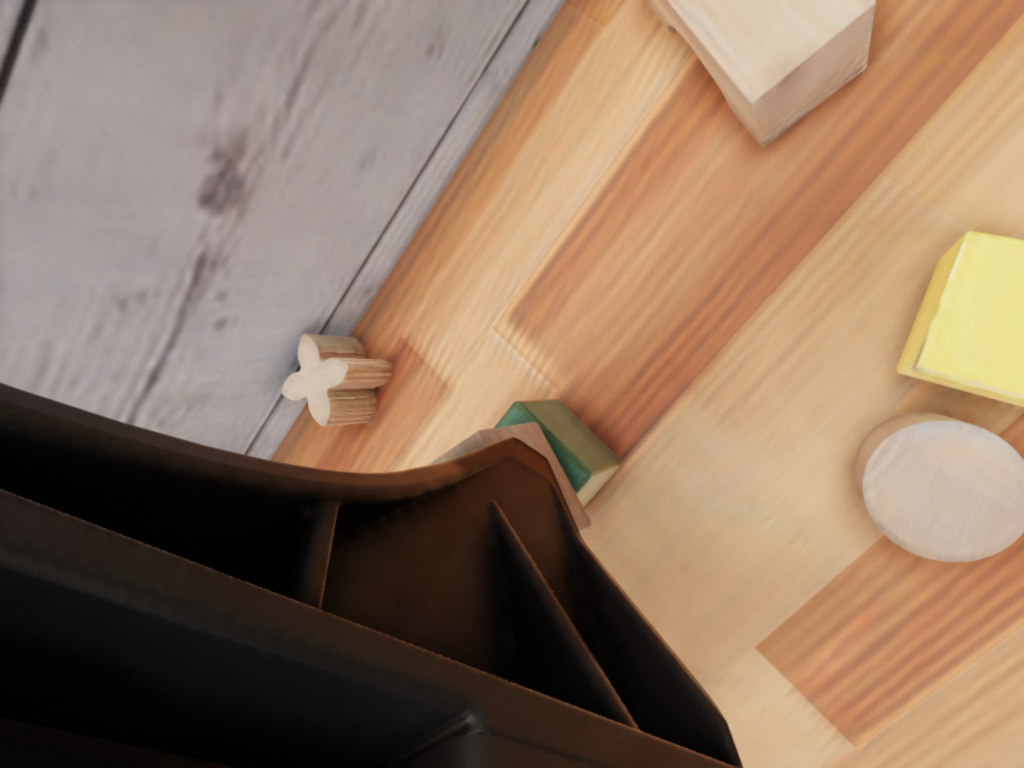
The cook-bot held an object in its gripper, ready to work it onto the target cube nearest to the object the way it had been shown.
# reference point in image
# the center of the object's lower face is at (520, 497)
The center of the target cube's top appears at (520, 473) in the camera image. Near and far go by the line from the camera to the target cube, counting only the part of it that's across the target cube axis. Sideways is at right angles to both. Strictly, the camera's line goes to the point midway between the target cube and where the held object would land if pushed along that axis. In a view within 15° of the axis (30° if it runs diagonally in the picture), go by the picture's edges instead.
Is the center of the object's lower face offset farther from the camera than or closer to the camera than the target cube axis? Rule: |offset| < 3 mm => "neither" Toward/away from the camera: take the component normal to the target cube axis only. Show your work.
Leading end at (520, 497), target cube at (520, 473)
Gap along the axis ≈ 5.6 mm
Pushed straight on, it lands at (529, 493)
Its miss has a component of 1.6 px closer to the camera
Scale that way ≈ 3.25 px/mm
Offset = 1.6 / 3.25 = 0.5 mm
So: neither
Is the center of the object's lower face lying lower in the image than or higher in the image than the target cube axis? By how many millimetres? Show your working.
Leading end at (520, 497), target cube at (520, 473)
Gap along the axis ≈ 5.6 mm
Pushed straight on, it lands at (529, 493)
Its miss has a component of 22.0 px down in the image
Scale that way ≈ 3.73 px/mm
Offset = 22.0 / 3.73 = 5.9 mm
So: 5.9 mm lower
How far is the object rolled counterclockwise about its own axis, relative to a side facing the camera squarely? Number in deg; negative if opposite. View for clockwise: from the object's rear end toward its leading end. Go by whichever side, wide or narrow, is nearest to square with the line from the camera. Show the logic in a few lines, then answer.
Across its leading end, its midline runs from (494, 448) to (547, 549)
Square to the camera, that would run from (500, 445) to (540, 551)
So it's rolled about 8° counterclockwise
So: 8
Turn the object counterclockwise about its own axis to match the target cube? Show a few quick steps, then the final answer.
Across its leading end, its midline runs from (494, 448) to (547, 549)
Matched to the target cube, that would run from (484, 458) to (559, 539)
So it's rolled about 17° clockwise
So: yes
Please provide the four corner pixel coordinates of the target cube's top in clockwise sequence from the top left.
(514, 398), (592, 475), (527, 549), (457, 472)
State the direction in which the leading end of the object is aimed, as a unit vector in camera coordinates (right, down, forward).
[0.48, -0.01, 0.88]
